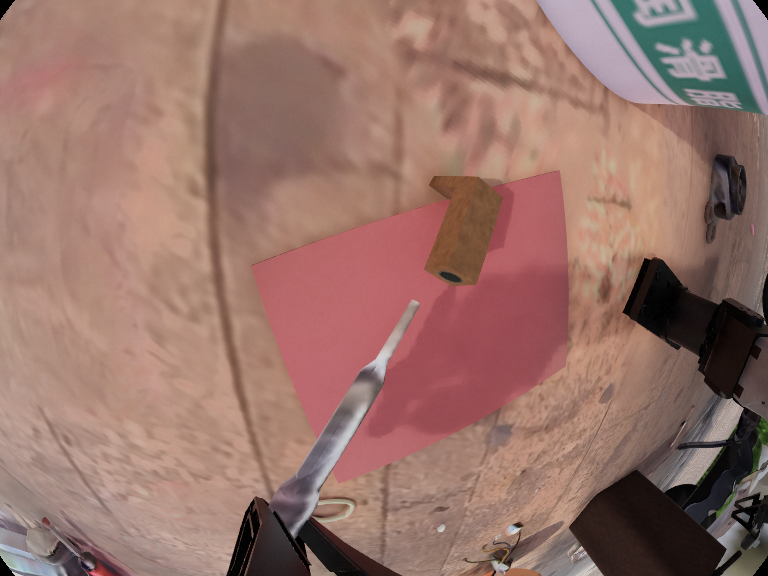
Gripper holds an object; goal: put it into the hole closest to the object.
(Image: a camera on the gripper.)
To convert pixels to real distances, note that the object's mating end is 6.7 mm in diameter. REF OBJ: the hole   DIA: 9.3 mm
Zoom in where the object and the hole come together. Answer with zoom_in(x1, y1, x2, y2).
zoom_in(330, 220, 490, 380)
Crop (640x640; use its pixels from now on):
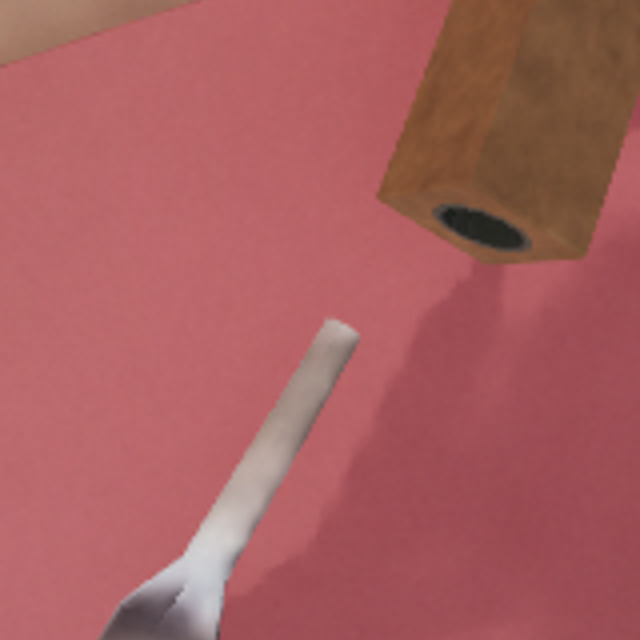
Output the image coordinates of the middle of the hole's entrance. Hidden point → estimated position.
[482, 228]
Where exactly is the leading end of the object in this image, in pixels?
[344, 328]
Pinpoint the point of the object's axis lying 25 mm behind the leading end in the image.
[219, 542]
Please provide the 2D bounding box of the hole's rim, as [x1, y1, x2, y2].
[441, 208, 523, 248]
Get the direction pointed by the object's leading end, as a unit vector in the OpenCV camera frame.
[0.50, -0.84, 0.19]
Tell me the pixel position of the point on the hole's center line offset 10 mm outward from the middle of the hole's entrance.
[450, 315]
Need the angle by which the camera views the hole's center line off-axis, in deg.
71°
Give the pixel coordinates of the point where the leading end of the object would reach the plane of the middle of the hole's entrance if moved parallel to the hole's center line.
[396, 194]
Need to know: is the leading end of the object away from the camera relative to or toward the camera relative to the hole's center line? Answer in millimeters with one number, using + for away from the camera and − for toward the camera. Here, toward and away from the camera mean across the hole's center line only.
-0.6
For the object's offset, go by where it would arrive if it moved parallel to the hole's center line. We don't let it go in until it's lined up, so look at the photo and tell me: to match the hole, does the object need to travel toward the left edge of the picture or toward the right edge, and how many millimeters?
Toward the right edge, 9.7 mm
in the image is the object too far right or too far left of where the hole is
too far left
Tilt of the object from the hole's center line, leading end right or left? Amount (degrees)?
right, 8°
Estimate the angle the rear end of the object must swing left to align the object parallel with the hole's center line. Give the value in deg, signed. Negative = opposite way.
-8
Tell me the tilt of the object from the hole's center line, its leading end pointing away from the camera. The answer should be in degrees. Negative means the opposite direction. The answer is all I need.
0
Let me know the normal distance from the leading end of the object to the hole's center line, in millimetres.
9.7 mm
